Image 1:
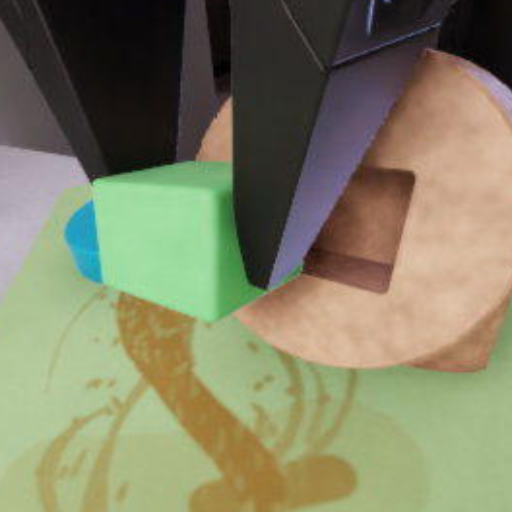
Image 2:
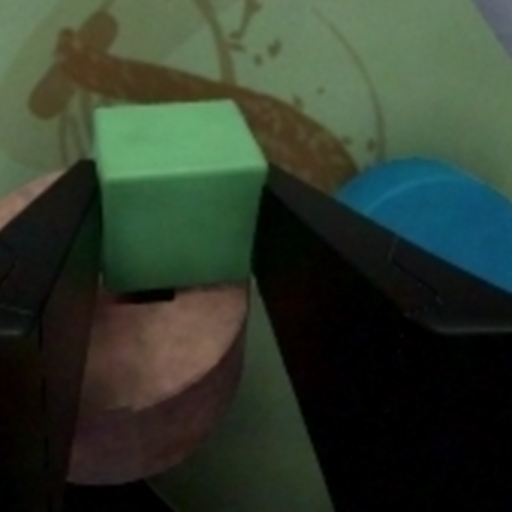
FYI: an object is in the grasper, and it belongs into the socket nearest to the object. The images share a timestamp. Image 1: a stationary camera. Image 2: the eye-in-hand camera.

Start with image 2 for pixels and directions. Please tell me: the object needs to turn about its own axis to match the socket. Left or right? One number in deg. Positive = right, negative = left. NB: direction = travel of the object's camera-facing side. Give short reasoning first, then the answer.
Across its leading end, its midline runs from [98, 253] to [236, 241]
Matched to the socket, that would run from [98, 249] to [237, 245]
So it's rolled about 4° right
Answer: -4

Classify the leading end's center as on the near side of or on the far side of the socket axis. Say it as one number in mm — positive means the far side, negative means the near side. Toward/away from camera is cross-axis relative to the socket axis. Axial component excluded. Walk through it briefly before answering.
Image 2: leading end at [168, 247], socket at [99, 260]
Image 1: leading end at [243, 213], socket at [315, 221]
Let g be the gap along the axis, d the offset away from image 2's camera, and s the offset to the right in image 2
s ≈ 13.5 mm
In image 2 it looks 0.8 mm out along the axis: 0.66 g + 0.75 d - 0.07 s = 0.8
In image 1 it looks -7.5 mm across the axis (down is positive): 0.8 d - 0.6 s = -7.5
Solving: g = 1.8 mm, d = 0.7 mm
Answer: +0.7

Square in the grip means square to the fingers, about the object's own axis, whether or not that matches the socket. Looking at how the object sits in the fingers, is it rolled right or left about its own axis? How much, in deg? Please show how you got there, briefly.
Across its leading end, its midline runs from [98, 253] to [236, 241]
Square in the fingers, that would run from [98, 247] to [237, 246]
So it's rolled about 6° right
Answer: Right, 6 deg

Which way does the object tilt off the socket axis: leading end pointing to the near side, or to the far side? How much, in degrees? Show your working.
Leading end at [168, 247]
20 mm back along its center line: [173, 165]
If it were straight, that would be at [167, 167]
The difference has a component of 1.6 px to the far side
At about 3.79 px/mm, that's 1.6 / 3.79 = 0.4 mm
Its rear end leans asin(0.4 / 20) = 1° that way, so its leading end points to the near side
Answer: Near side, 1 deg
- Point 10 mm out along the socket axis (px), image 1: [289, 233]
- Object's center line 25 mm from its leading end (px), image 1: [153, 244]
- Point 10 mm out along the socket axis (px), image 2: [95, 223]
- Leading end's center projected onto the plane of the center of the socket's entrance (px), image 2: [168, 253]
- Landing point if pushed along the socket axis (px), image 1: [248, 211]
